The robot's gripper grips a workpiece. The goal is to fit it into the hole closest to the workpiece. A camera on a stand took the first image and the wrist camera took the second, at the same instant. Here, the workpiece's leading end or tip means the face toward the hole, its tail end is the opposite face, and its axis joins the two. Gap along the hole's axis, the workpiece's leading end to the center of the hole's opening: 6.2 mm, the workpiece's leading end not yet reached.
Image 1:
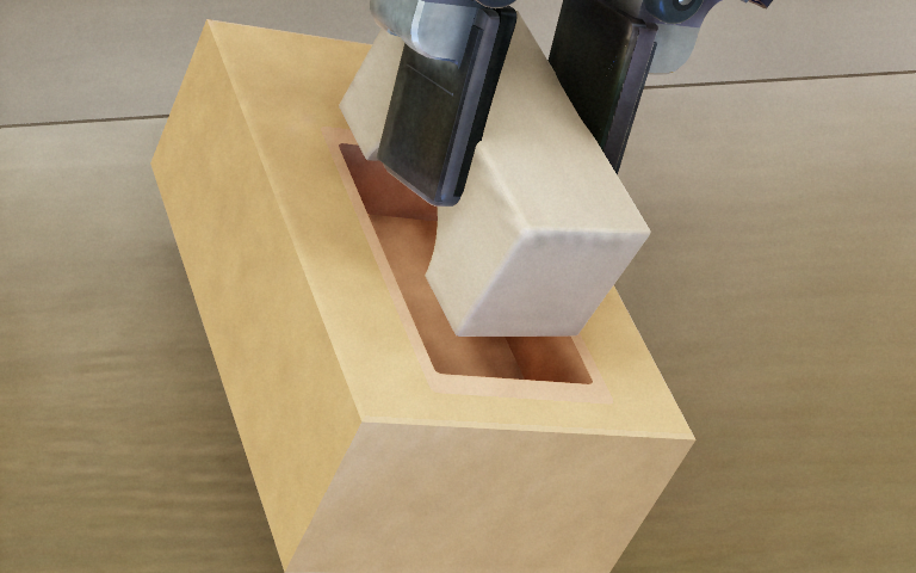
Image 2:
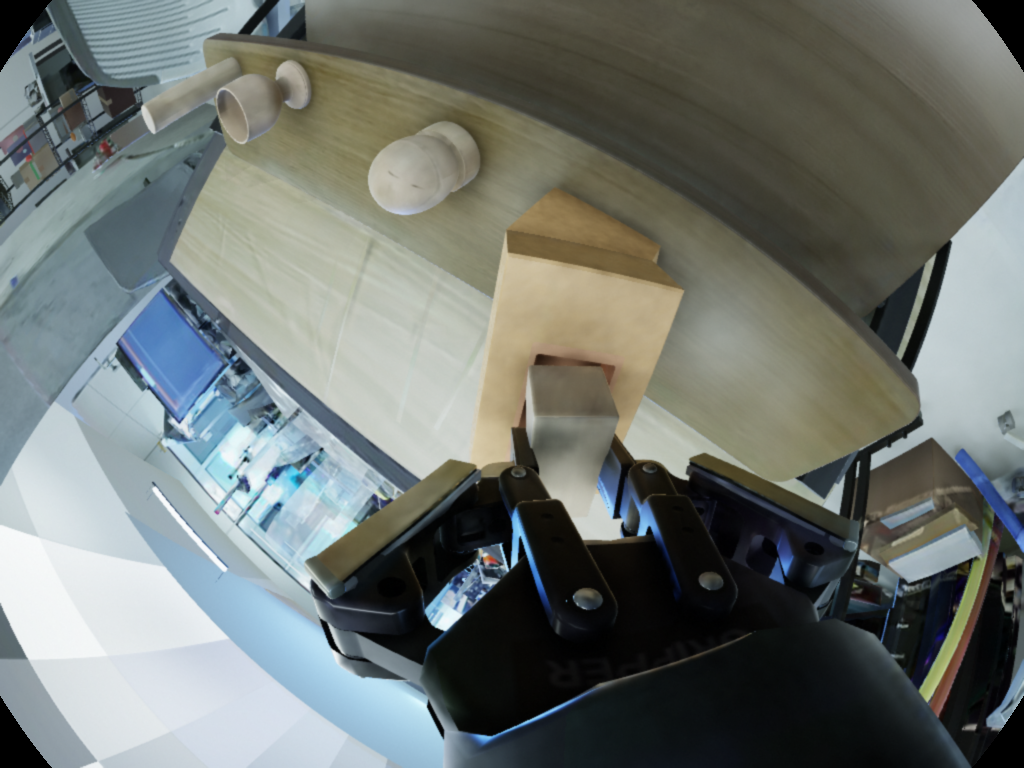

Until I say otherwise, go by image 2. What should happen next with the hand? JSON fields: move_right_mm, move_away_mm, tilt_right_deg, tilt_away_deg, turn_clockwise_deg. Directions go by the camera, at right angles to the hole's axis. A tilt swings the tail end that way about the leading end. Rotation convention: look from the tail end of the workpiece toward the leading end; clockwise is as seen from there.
{"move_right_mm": 0.8, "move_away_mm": 5.1, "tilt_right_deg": 0, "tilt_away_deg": -5, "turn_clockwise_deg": 8}
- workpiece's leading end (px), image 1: (454, 219)
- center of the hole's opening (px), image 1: (461, 259)
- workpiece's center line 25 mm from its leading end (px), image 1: (513, 126)
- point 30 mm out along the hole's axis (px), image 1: (523, 140)
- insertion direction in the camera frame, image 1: [-0.38, 0.73, 0.57]
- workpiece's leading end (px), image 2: (556, 422)
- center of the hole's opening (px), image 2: (557, 422)
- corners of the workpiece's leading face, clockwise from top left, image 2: (528, 364), (602, 365), (577, 468), (517, 468)
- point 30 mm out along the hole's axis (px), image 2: (566, 470)
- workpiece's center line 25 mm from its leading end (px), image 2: (564, 467)
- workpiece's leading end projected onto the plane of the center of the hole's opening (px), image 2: (554, 414)
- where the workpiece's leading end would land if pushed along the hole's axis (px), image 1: (442, 243)
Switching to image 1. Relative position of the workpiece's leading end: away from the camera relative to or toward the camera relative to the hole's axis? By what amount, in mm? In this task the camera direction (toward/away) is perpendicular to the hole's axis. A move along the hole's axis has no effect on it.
away, 2.1 mm
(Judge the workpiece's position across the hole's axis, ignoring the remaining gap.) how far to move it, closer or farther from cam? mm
closer, 2.1 mm
